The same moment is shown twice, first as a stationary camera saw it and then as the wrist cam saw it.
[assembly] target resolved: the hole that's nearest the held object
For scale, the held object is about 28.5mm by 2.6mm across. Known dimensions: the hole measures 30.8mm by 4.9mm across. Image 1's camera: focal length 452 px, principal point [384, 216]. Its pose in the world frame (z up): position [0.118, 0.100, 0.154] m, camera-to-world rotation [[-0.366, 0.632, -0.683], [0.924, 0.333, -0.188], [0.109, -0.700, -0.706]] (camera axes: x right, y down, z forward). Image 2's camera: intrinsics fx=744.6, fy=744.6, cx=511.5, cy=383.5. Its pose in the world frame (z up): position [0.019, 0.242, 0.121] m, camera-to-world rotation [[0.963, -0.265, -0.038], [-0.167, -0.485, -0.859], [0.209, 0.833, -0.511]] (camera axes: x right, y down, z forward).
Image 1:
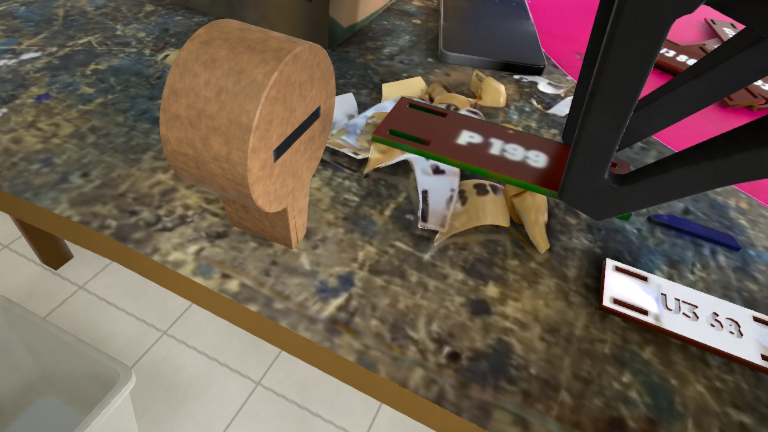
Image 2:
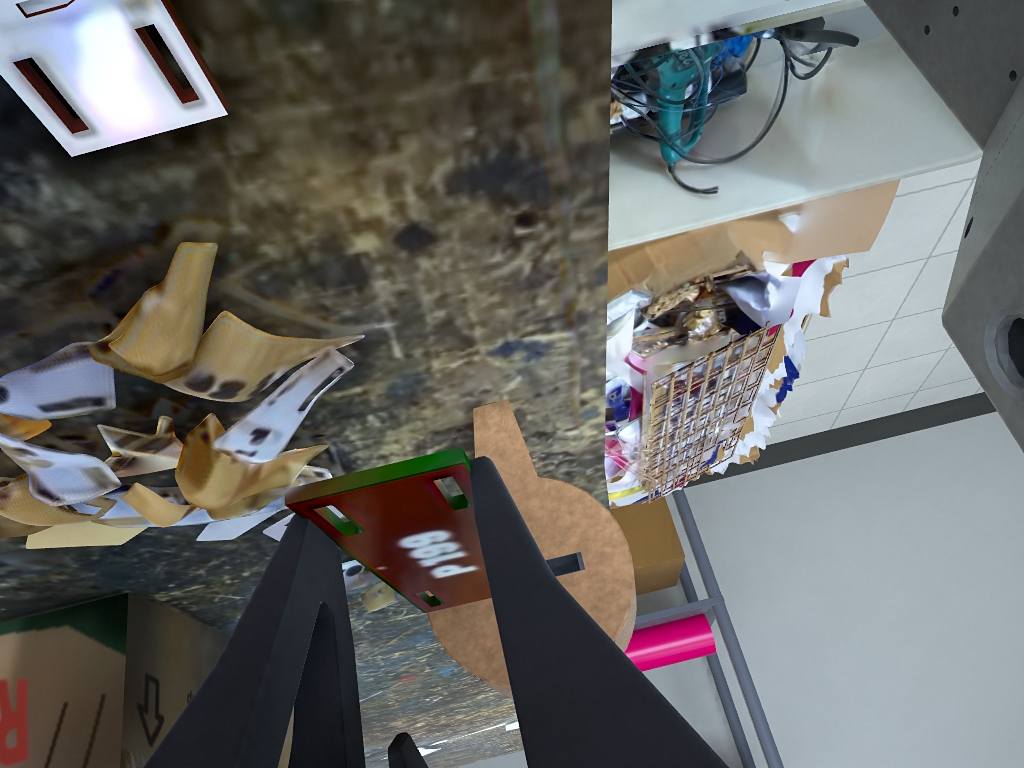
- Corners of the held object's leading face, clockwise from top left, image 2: [422, 602], [534, 577], [536, 587], [424, 613]

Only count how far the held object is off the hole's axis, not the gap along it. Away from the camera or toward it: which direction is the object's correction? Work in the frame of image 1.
Toward the camera.

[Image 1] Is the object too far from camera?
Yes
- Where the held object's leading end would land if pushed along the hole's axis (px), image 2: [500, 620]
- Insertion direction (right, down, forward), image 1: [-0.92, -0.33, 0.19]
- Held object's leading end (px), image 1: [387, 117]

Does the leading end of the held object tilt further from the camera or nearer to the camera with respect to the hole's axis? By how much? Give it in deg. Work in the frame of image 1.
0 deg
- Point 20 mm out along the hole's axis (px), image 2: [514, 554]
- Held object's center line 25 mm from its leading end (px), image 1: [457, 138]
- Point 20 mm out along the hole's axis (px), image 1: [349, 149]
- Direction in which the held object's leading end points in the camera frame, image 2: [0.17, 0.47, 0.86]

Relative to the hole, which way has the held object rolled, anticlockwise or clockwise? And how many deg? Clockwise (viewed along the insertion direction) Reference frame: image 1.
1 deg clockwise
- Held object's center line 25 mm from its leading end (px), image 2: [455, 569]

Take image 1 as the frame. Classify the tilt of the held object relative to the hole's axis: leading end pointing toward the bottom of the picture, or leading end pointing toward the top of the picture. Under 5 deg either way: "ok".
ok
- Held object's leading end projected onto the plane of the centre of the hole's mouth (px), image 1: [311, 93]

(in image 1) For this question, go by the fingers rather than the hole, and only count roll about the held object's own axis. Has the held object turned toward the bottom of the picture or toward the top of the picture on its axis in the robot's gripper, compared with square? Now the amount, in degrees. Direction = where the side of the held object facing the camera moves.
2 deg up
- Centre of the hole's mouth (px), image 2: [526, 574]
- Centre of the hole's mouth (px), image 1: [298, 132]
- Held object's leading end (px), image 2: [479, 595]
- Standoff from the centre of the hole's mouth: 29 mm

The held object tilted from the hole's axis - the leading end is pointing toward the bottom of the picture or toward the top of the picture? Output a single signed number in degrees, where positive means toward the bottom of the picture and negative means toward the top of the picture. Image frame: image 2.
-1
